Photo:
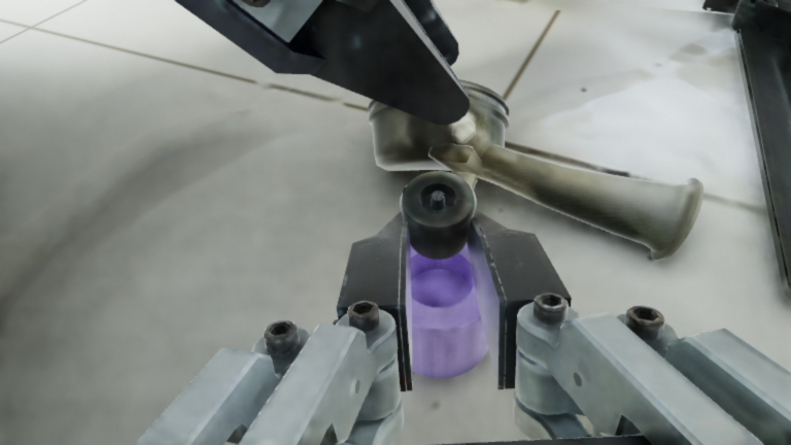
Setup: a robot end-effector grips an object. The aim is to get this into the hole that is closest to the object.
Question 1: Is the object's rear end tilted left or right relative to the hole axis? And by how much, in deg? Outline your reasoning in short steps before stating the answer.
Lower end at (437, 236)
20 mm back along its center line: (437, 195)
If it were straight, that would be at (436, 188)
The difference has a component of 0.9 px right
At about 3.77 px/mm, that's 0.9 / 3.77 = 0.2 mm
Its rear end leans asin(0.2 / 20) = 1° that way, so its lower end points left
Answer: 1 degree right

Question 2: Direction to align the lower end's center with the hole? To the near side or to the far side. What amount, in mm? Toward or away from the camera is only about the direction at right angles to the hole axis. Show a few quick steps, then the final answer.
Lower end at (437, 236), hole at (438, 276)
Gap along the axis ≈ 17.1 mm
Pushed straight in, it lands at (438, 269)
Its miss has a component of 6.4 px to the far side
Scale that way ≈ 2.52 px/mm
Offset = 6.4 / 2.52 = 2.5 mm
Answer: 2.5 mm to the near side

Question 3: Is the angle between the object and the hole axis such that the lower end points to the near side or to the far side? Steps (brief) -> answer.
If it were straight, the object would be seen about 40° from end-on
It's seen about 33° from end-on
Its rear end leans 40 - 33 = 7° to the near side, so its lower end points to the far side
Answer: far side
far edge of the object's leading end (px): (437, 212)
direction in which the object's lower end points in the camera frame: [0.07, 0.57, 0.82]
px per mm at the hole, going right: 3.1
